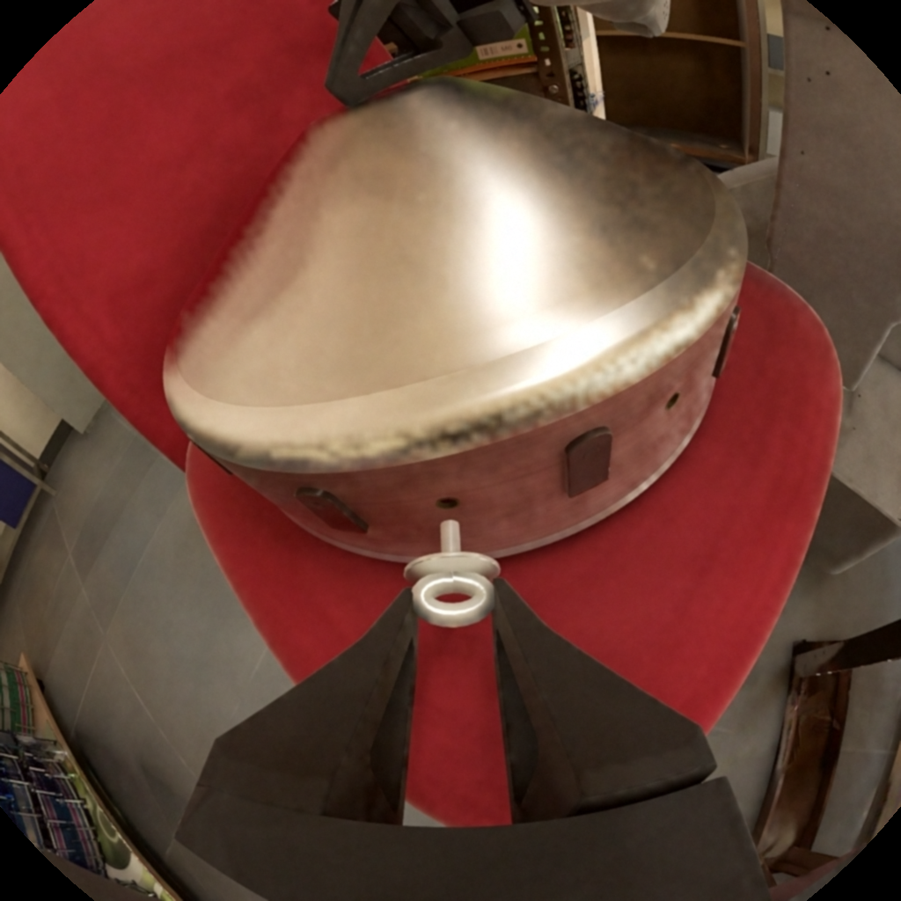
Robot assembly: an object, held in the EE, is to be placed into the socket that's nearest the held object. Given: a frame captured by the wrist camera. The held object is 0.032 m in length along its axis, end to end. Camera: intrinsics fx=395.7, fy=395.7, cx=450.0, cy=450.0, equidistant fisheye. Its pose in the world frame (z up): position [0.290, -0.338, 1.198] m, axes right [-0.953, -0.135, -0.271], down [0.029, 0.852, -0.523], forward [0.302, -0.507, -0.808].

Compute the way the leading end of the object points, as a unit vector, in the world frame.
[0.21, -0.97, -0.09]
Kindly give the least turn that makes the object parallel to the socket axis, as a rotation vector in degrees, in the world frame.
[-5, -1, -1]
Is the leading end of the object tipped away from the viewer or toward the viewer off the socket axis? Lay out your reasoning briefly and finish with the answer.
If it were straight, the object would be seen about 67° from end-on
It's seen about 62° from end-on
Its tail end leans 67 - 62 = 5° toward the viewer, so its leading end points away from the viewer
Answer: away
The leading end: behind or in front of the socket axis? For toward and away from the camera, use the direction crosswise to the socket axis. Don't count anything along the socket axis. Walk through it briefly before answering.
Leading end at (449, 524), socket at (447, 504)
Gap along the axis ≈ 8.4 mm
Pushed straight in, it lands at (448, 499)
Its miss has a component of 4.0 px toward the viewer
Scale that way ≈ 1.39 px/mm
Offset = 4.0 / 1.39 = 2.9 mm
Answer: in front
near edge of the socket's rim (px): (447, 499)
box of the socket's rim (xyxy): [437, 499, 457, 508]
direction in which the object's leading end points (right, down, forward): [-0.04, -0.77, 0.63]
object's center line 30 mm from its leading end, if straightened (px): (455, 622)
